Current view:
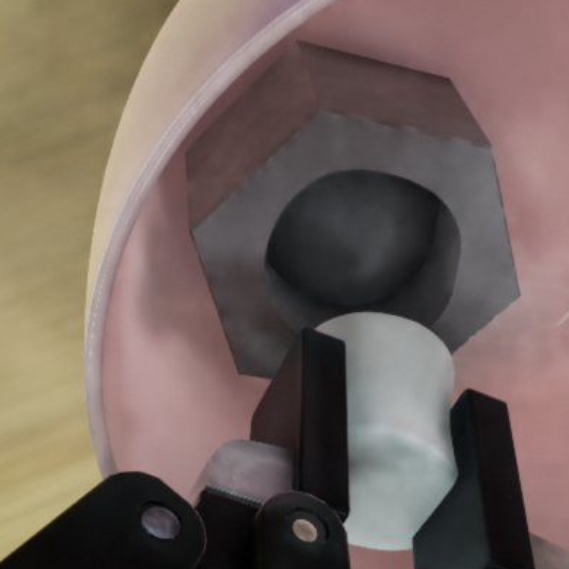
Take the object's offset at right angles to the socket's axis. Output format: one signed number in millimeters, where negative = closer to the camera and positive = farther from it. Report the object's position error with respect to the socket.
16
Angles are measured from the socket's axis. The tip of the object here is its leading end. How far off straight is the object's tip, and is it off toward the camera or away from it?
8°, toward the camera
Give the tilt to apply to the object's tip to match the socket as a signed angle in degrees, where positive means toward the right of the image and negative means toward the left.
-12°
